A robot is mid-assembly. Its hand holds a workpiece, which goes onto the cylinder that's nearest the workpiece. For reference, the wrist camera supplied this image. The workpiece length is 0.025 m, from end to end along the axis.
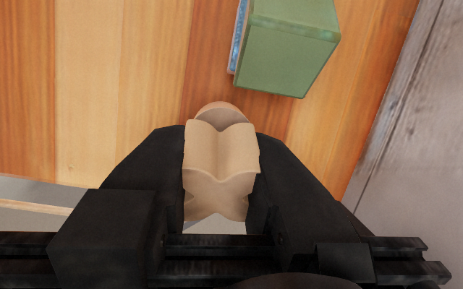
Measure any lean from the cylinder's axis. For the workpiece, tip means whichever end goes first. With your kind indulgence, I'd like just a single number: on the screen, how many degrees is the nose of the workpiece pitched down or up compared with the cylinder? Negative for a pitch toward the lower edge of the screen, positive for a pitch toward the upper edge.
+22.5°
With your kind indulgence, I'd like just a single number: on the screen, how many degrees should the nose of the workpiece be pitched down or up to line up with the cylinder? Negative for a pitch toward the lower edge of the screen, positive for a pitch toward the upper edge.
-22.5°
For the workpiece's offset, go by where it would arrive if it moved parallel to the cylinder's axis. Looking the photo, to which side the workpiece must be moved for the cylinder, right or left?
Right
